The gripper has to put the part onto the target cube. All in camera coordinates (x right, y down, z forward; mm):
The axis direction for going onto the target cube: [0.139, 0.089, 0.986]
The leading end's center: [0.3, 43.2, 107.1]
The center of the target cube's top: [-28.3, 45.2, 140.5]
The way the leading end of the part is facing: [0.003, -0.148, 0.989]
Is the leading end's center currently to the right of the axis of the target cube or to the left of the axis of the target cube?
right

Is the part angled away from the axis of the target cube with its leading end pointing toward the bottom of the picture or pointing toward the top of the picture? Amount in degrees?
up, 14°

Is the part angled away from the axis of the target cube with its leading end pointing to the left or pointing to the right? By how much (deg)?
left, 8°

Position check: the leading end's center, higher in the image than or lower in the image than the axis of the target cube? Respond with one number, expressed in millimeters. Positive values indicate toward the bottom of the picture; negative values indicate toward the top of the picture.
1
